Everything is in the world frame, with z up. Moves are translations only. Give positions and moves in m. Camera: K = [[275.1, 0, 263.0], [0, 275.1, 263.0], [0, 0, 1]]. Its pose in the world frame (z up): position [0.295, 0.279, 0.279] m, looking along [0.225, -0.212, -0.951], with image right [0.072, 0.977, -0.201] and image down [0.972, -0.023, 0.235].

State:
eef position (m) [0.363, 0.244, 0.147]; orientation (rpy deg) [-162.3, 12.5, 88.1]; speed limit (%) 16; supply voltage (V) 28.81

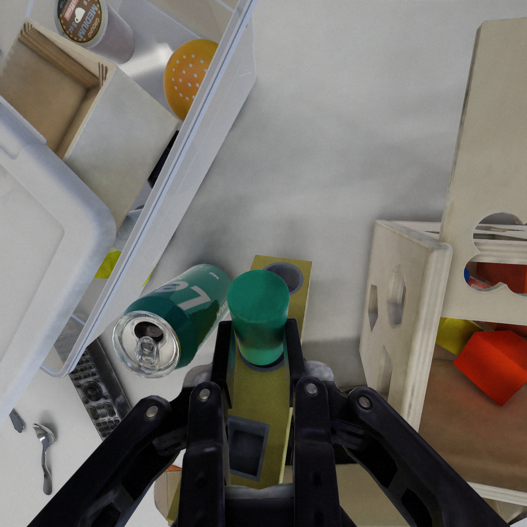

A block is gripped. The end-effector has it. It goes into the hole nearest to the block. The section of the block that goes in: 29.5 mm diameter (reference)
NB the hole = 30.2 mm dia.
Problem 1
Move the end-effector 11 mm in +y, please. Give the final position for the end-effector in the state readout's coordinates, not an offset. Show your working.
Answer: Now at [0.363, 0.244, 0.147]
Move by [0.000, 0.011, 0.000]
x: 0.363 + 0.000 = 0.363
y: 0.244 + 0.011 = 0.255
z: 0.147 + 0.000 = 0.147
Answer: [0.363, 0.255, 0.147]
